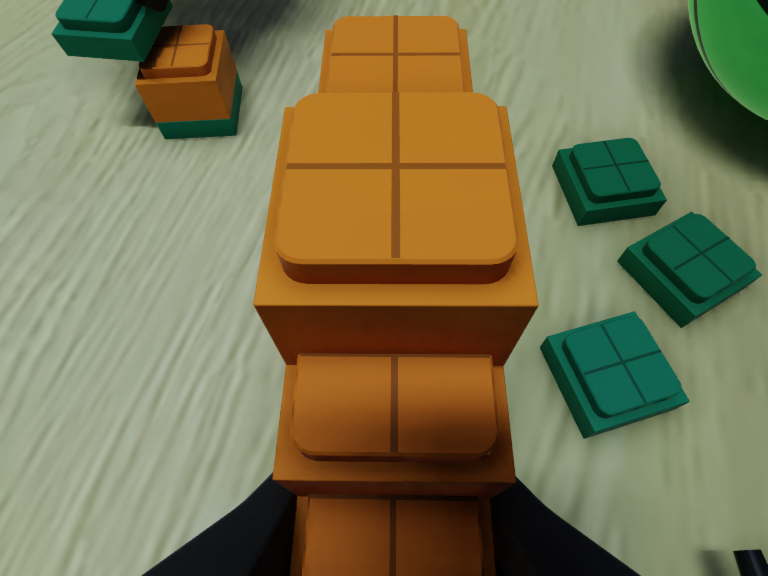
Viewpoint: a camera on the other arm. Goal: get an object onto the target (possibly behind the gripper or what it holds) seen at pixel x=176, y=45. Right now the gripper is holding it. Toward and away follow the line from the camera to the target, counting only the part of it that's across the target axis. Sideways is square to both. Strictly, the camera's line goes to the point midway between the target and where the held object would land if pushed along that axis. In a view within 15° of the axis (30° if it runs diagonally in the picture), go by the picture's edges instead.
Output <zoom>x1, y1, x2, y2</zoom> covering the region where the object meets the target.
<zoom>10, 0, 280, 270</zoom>
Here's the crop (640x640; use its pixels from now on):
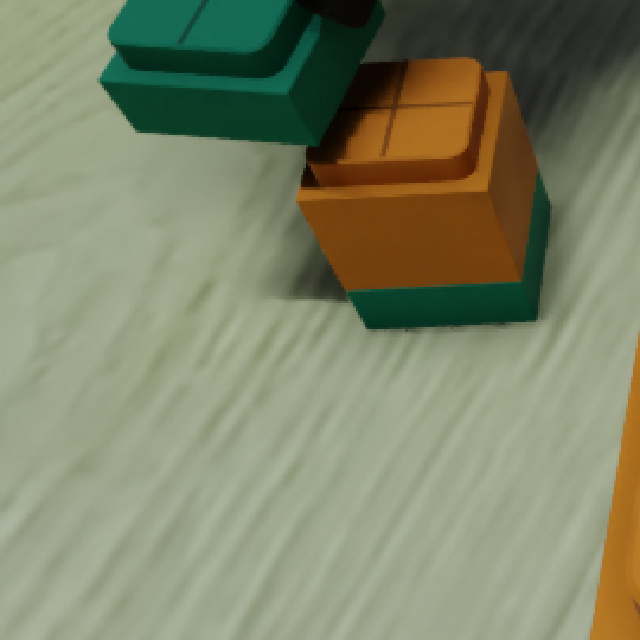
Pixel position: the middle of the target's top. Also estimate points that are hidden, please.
[394, 106]
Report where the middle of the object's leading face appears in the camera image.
[264, 71]
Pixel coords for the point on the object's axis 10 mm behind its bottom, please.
[229, 14]
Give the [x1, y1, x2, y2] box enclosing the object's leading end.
[136, 3, 386, 147]
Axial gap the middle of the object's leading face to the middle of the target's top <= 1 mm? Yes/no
No
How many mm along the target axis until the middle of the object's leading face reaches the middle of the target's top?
5.1 mm
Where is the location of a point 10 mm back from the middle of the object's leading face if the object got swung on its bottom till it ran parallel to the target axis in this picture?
[233, 11]
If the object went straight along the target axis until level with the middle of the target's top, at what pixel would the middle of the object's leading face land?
[279, 100]
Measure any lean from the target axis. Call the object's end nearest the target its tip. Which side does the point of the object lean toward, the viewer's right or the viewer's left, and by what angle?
The viewer's right, 4°
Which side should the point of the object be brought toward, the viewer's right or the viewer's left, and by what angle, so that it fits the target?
The viewer's left, 4°
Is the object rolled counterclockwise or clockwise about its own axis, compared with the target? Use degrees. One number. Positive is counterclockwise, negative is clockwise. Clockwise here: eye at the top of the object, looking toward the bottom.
-13
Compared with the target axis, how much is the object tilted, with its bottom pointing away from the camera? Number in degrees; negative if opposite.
3
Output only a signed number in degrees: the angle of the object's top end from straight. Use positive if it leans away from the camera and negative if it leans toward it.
-3
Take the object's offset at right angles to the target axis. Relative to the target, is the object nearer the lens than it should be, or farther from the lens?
Farther
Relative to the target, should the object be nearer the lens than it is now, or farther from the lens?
Nearer
